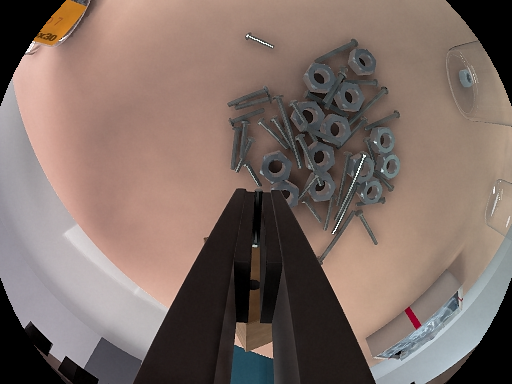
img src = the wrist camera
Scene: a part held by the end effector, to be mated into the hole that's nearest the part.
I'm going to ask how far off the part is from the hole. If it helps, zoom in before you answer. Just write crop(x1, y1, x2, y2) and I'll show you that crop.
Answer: crop(160, 170, 340, 350)
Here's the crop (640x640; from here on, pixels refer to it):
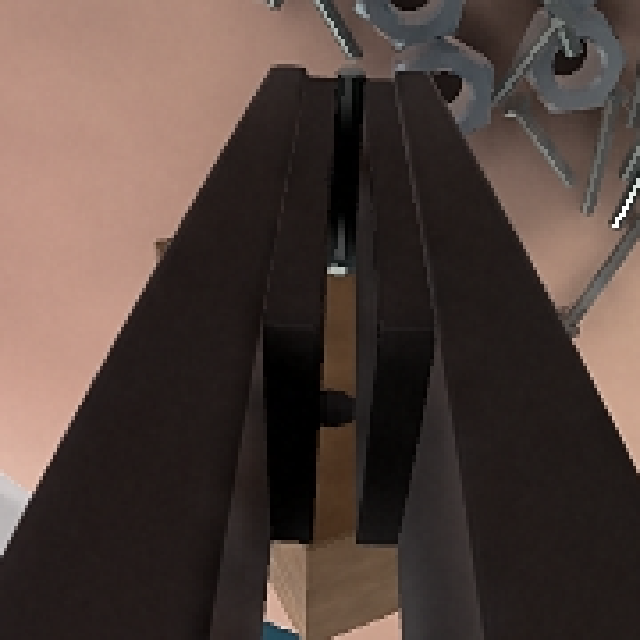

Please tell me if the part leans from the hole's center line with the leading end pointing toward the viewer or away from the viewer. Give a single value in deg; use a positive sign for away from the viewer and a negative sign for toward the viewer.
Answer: -1

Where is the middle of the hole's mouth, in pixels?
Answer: (331, 407)

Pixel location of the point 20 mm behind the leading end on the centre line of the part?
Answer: (348, 111)

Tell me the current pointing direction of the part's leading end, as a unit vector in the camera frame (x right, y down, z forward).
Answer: [-0.04, 0.96, 0.29]

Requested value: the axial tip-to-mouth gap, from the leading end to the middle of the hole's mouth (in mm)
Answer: 21.7 mm

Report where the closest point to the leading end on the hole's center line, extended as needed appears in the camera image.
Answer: (337, 280)

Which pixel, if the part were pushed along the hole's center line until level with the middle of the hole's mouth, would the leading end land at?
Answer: (334, 397)
